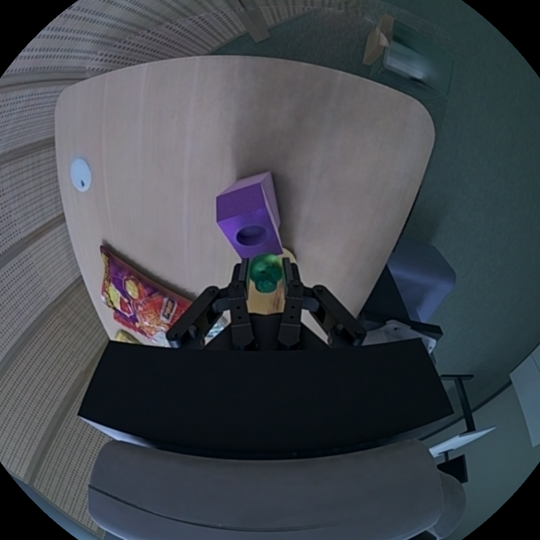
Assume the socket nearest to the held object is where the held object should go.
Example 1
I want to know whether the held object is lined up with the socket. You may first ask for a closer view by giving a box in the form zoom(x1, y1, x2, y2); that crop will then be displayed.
zoom(190, 200, 310, 320)
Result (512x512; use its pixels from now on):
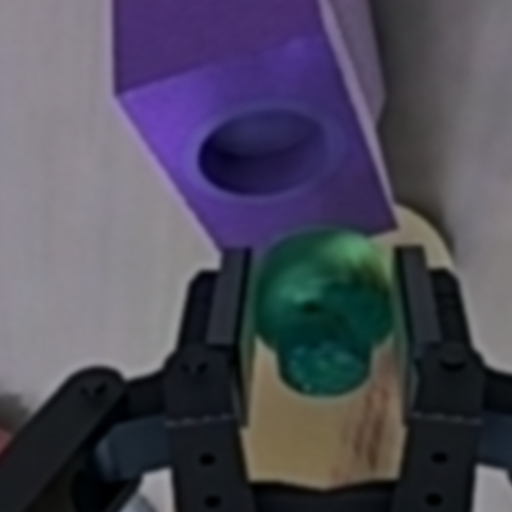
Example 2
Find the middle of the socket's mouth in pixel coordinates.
(264, 155)
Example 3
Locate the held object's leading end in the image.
(323, 272)
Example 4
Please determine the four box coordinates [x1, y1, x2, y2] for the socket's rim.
[197, 109, 331, 196]
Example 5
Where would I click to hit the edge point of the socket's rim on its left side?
(197, 167)
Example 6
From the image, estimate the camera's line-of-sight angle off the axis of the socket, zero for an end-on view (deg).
51 degrees
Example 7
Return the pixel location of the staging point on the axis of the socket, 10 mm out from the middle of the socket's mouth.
(269, 186)
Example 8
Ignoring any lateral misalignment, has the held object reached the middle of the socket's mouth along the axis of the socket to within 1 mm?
No
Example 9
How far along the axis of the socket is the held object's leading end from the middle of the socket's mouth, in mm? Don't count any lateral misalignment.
37.0 mm
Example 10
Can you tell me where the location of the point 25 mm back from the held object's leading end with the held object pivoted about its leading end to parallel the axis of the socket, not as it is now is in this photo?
(341, 368)
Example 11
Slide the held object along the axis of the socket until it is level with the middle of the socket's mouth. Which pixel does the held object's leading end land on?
(300, 150)
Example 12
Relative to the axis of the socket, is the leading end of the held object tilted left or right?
Right
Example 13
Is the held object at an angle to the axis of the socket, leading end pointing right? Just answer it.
Yes
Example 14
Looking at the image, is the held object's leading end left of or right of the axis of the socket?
Right
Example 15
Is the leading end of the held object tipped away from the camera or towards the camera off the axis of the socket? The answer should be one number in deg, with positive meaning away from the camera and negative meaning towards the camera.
+11
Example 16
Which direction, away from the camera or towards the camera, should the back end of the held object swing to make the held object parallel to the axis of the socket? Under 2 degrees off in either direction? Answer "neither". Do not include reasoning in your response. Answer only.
Away
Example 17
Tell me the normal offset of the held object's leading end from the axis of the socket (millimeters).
9.1 mm
